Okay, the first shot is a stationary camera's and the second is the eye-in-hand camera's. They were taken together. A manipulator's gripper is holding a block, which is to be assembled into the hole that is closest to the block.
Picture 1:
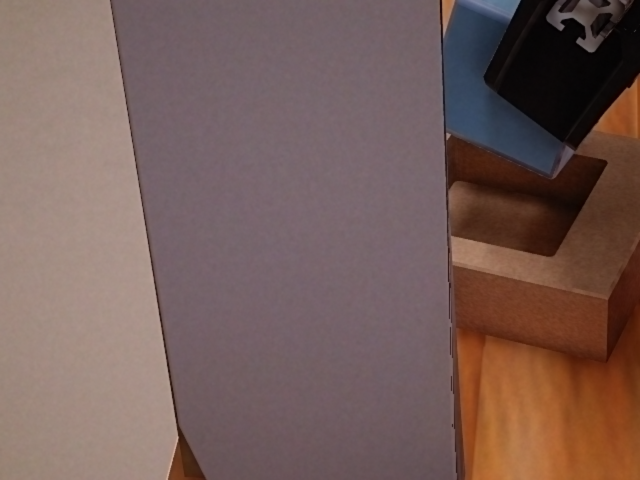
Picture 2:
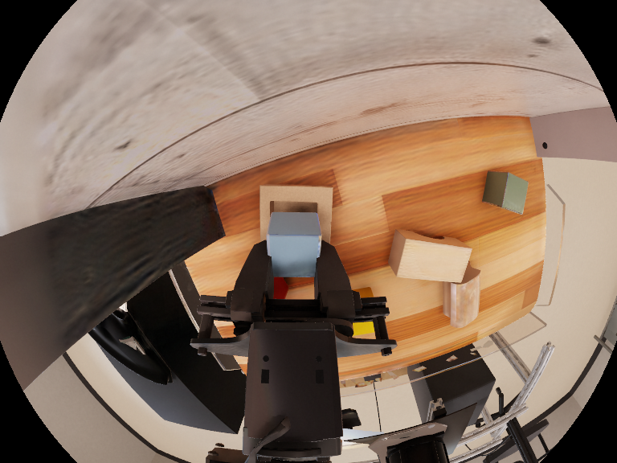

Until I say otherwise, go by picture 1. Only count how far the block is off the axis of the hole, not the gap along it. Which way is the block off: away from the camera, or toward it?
away

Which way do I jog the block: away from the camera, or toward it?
toward

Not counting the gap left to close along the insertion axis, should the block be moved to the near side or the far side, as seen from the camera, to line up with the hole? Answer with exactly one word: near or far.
near

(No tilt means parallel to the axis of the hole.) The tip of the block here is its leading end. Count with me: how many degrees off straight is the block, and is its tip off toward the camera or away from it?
3 degrees, toward the camera.

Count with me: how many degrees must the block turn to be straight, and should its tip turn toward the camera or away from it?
3 degrees, away from the camera.

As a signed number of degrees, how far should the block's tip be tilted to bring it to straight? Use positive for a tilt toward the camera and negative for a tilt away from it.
-3°

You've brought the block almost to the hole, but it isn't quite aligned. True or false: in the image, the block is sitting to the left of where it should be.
False

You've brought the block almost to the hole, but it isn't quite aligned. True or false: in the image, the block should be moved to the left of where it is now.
True

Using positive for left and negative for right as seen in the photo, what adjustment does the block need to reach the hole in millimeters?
+2 mm

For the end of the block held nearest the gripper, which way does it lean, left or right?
right

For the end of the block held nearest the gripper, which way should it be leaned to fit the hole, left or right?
left

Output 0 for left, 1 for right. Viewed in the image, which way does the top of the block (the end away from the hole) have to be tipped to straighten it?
0
